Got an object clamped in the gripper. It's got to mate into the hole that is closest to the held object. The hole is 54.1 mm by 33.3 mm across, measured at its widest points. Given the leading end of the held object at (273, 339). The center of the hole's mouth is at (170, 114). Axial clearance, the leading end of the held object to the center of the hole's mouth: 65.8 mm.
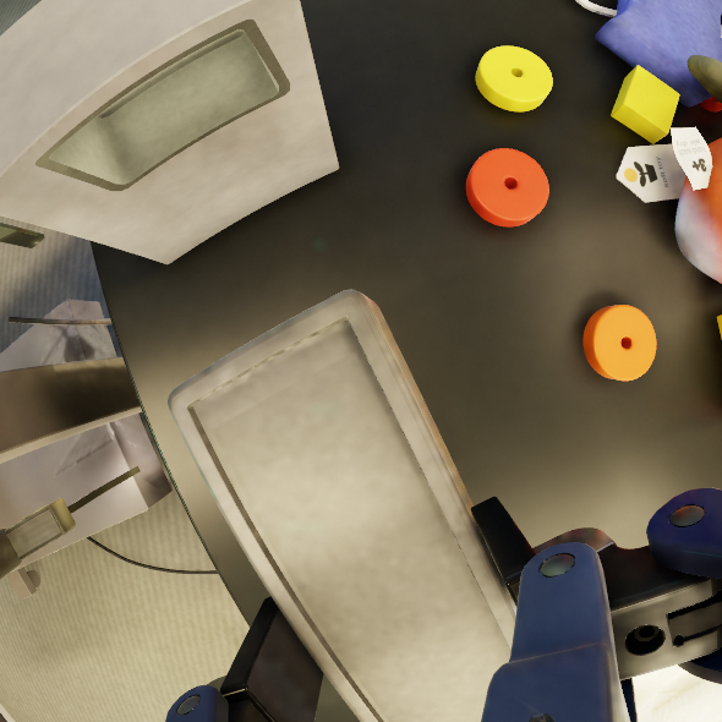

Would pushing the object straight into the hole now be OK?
No. Tilt the object's rear end 2° away from the viewer, pivoting on its leading end. Move the object 0.62 cm toward the viewer. Then slide it straight in.
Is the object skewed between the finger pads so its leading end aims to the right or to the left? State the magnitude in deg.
0°
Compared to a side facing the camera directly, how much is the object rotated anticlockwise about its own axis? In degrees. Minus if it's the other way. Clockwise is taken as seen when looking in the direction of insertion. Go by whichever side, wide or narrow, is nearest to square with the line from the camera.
13
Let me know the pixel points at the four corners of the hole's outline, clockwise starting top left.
(47, 157), (251, 22), (280, 93), (117, 192)
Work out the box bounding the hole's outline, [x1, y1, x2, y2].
[47, 22, 280, 192]
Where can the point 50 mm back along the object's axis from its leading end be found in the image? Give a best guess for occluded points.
(370, 525)
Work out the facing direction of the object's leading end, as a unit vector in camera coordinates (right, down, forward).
[-0.43, -0.87, -0.23]
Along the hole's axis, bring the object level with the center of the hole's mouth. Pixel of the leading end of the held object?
(176, 126)
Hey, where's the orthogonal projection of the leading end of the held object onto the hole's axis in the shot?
(270, 337)
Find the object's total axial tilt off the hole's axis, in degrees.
2°
